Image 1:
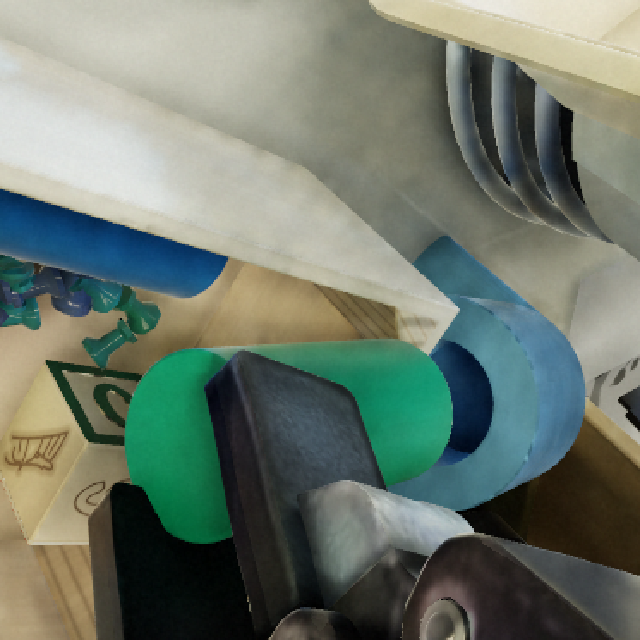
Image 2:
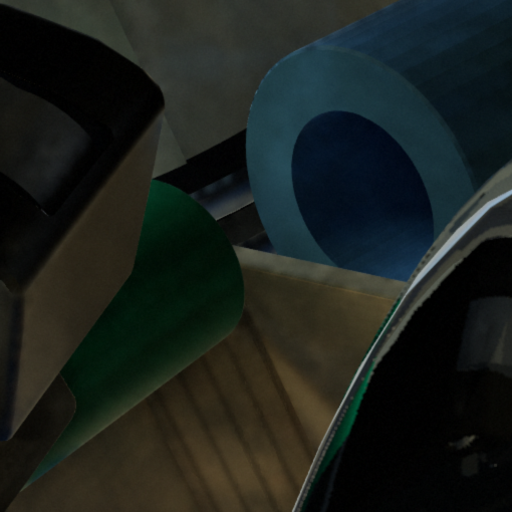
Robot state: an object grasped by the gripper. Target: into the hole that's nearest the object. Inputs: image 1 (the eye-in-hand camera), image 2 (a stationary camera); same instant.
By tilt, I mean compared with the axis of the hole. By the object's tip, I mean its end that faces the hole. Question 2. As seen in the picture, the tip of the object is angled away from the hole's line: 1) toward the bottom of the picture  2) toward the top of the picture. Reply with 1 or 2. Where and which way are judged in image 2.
2
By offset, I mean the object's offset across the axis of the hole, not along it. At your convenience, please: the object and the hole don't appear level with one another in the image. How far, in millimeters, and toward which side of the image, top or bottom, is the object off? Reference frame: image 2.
Toward the top, 5.5 mm
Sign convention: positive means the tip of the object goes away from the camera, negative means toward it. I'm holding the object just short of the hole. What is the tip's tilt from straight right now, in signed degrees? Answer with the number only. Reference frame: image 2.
3
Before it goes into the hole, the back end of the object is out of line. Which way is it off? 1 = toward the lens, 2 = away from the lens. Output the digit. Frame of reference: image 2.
1
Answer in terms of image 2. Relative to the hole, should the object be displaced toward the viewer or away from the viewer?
Toward the viewer
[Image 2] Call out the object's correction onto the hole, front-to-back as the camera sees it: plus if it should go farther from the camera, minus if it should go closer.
-1.6 mm
